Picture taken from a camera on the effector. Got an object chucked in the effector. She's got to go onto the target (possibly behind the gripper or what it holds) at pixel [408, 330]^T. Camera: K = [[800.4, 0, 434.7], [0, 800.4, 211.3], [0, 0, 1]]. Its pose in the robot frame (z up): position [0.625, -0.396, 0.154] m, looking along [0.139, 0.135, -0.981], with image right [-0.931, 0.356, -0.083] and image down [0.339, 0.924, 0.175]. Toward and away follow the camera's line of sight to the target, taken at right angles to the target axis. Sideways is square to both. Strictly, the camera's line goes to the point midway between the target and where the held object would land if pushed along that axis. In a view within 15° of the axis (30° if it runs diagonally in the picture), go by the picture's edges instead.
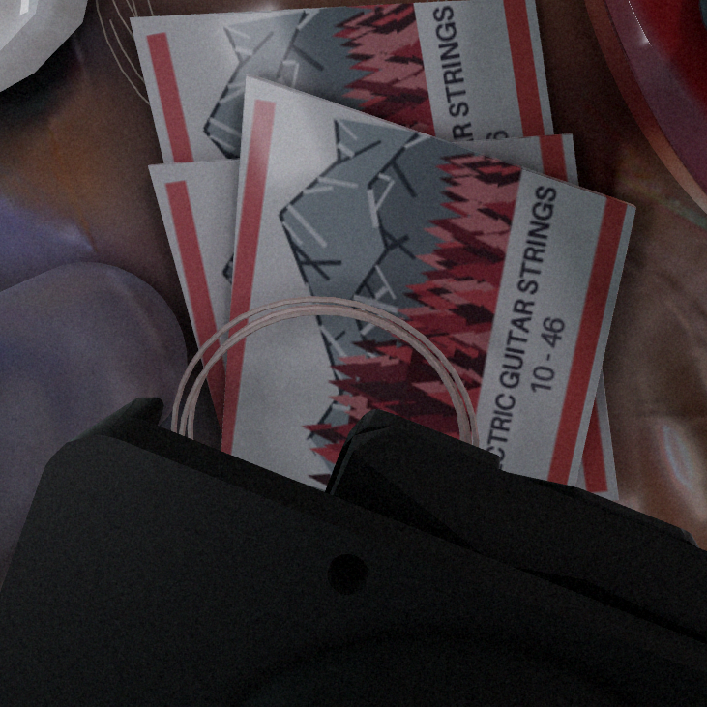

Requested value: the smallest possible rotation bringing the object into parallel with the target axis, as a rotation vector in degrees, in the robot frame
[-1, 0, 0]

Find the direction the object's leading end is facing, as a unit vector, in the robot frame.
[0.01, 0.02, -1.00]

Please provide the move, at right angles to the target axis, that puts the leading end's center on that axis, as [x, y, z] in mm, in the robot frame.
[-22.9, -11.6, 0.0]

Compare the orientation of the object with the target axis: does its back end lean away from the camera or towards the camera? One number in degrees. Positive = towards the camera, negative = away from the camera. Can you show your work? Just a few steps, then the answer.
If it were straight, the object would be seen about 29° from end-on
It's seen about 28° from end-on
Its back end leans 29 - 28 = 1° towards the camera, so its leading end points away from the camera
=> 1

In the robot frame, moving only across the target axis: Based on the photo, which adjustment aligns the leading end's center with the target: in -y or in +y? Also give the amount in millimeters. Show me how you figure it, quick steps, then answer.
Move right ≈ 8.5 mm, along [-0.72, 0.69, 0.00]
Move away from the camera ≈ -24.2 mm, along [0.69, 0.72, 0.00]
y: 8.5 × 0.69 + -24.2 × 0.72 = -11.6 mm
=> 11.6 mm -y

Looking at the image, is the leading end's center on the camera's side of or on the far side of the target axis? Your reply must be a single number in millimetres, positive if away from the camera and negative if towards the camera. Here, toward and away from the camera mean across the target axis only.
24.2

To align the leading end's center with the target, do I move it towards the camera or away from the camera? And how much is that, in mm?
24.2 mm towards

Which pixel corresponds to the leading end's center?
[319, 444]

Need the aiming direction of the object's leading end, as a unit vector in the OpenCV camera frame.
[0.09, -0.15, 0.98]

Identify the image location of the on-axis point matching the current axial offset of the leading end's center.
[394, 367]

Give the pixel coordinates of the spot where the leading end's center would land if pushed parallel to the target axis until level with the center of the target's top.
[341, 399]

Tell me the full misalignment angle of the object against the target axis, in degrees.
1
